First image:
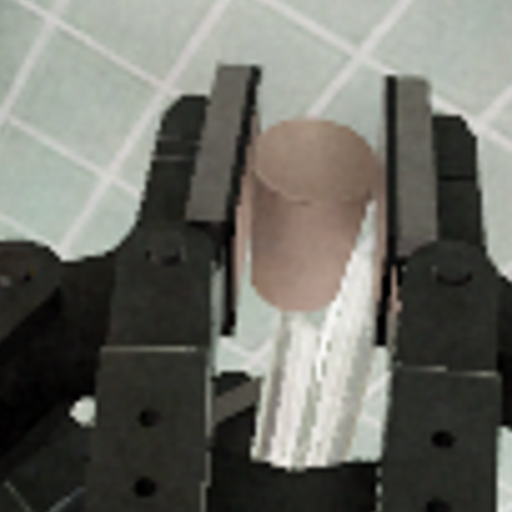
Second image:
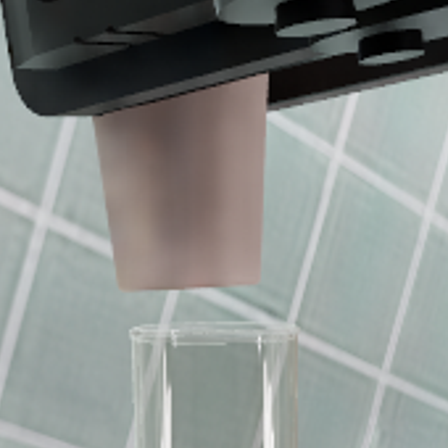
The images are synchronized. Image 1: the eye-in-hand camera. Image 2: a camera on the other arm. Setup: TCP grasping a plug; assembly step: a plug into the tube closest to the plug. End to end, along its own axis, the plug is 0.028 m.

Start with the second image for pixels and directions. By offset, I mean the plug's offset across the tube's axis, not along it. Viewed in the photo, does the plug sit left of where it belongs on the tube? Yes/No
Yes

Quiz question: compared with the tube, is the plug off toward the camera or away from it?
Toward it

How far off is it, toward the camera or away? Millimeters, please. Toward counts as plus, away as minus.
+7 mm

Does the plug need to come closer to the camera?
No.

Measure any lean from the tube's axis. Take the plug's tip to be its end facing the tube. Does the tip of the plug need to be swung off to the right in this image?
No.

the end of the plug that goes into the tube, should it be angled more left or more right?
left

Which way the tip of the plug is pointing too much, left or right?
It points too much to the right.
